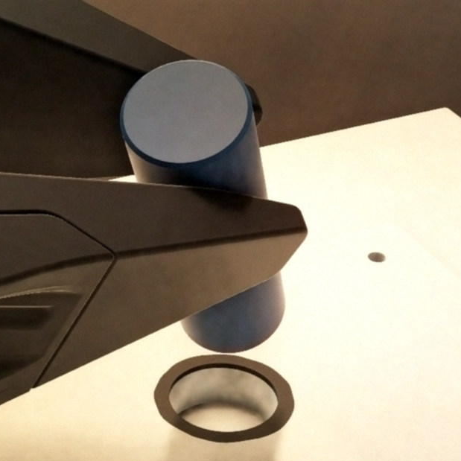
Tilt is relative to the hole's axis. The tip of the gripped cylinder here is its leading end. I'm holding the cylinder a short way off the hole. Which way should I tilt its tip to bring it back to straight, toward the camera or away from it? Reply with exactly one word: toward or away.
toward

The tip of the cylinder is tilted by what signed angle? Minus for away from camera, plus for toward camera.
-27°

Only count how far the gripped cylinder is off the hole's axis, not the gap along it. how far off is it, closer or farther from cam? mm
closer, 1.5 mm

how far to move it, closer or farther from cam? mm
farther, 1.5 mm

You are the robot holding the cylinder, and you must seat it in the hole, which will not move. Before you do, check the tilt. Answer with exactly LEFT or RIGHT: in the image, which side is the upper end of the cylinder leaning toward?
LEFT

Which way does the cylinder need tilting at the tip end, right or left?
Left
